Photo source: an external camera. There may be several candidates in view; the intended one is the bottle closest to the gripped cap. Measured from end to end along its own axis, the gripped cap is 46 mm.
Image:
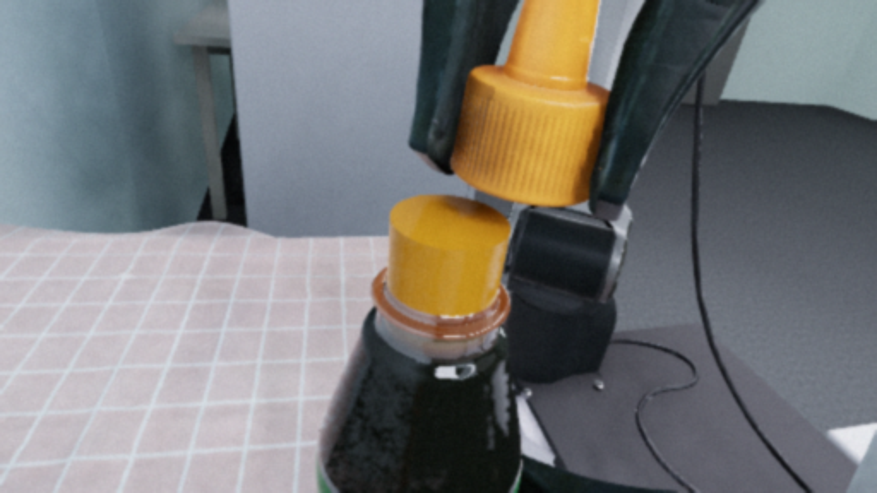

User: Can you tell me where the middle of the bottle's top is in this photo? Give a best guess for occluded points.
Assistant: (450, 219)
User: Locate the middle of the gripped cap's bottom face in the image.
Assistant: (521, 175)
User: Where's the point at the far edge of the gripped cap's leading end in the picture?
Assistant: (522, 152)
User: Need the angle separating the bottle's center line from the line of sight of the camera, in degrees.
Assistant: 63°
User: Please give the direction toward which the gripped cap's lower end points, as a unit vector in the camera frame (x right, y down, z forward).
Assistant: [-0.14, 0.86, 0.49]
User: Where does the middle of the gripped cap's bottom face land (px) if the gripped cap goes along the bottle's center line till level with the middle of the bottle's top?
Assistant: (514, 209)
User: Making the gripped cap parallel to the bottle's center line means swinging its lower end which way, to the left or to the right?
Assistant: Right
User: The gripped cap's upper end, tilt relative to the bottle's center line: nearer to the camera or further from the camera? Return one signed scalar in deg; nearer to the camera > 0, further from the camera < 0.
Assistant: 0
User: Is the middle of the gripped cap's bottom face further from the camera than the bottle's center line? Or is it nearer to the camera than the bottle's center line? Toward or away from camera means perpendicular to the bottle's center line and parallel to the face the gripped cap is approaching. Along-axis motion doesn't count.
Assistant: Further
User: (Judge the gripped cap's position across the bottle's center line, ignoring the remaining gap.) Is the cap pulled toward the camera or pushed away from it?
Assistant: pushed
